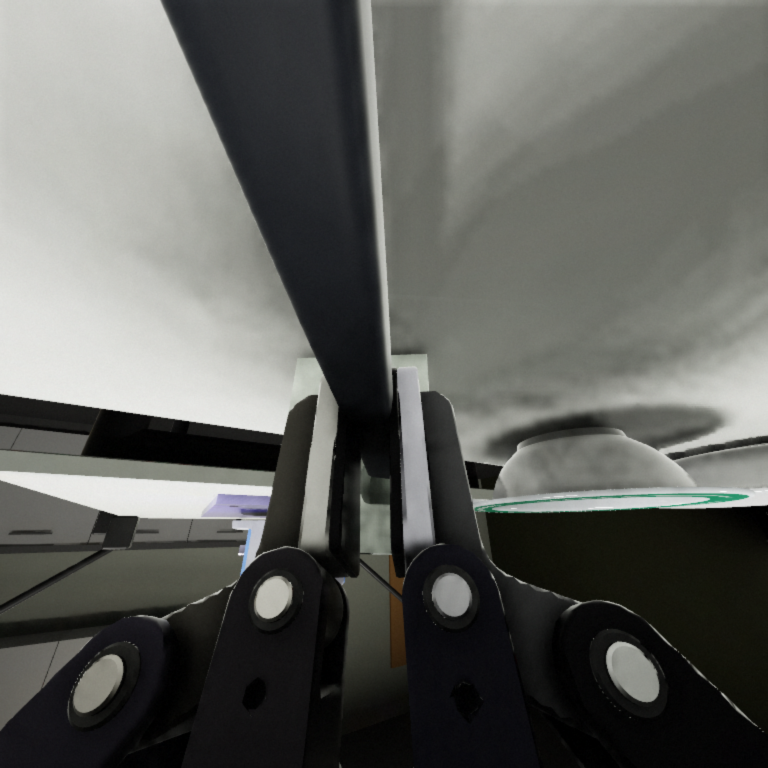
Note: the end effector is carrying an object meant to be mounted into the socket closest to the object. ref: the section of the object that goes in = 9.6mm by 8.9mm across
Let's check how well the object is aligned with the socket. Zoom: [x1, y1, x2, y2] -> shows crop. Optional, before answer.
[300, 400, 440, 540]
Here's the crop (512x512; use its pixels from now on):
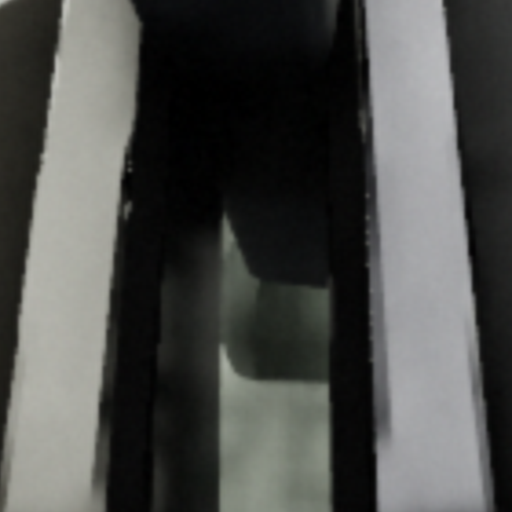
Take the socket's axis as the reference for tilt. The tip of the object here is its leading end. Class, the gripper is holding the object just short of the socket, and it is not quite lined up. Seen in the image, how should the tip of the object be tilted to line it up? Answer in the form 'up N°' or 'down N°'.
up 5°
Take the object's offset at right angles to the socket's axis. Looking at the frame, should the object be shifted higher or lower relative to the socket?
Lower
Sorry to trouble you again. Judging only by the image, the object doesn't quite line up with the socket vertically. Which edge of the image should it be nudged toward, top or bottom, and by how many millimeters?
Bottom, 5 mm
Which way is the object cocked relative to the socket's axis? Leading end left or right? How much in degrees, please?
Left, 1 degree
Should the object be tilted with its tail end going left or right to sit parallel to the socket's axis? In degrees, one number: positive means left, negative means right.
1
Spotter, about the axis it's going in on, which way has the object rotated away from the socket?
Clockwise
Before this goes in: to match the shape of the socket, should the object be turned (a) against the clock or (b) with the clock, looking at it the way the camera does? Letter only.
a
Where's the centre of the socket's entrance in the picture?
[301, 303]
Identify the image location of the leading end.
[300, 239]
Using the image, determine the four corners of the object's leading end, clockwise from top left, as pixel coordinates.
[256, 188], [355, 197], [347, 293], [243, 283]
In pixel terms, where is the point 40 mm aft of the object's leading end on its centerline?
[251, 34]
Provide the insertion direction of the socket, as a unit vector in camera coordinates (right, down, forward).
[0.09, 0.44, 0.89]
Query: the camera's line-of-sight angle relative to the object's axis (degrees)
17 degrees
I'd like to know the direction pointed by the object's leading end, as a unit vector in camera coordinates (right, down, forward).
[0.07, 0.53, 0.85]
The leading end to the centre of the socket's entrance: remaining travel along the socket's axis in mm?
Hard to tell from nearly end-on: about 0 to 8 mm. A look from the side would settle it.
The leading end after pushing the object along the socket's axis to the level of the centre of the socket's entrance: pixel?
[303, 244]
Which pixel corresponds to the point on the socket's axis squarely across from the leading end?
[298, 298]
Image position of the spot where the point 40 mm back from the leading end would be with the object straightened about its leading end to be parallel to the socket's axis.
[234, 97]
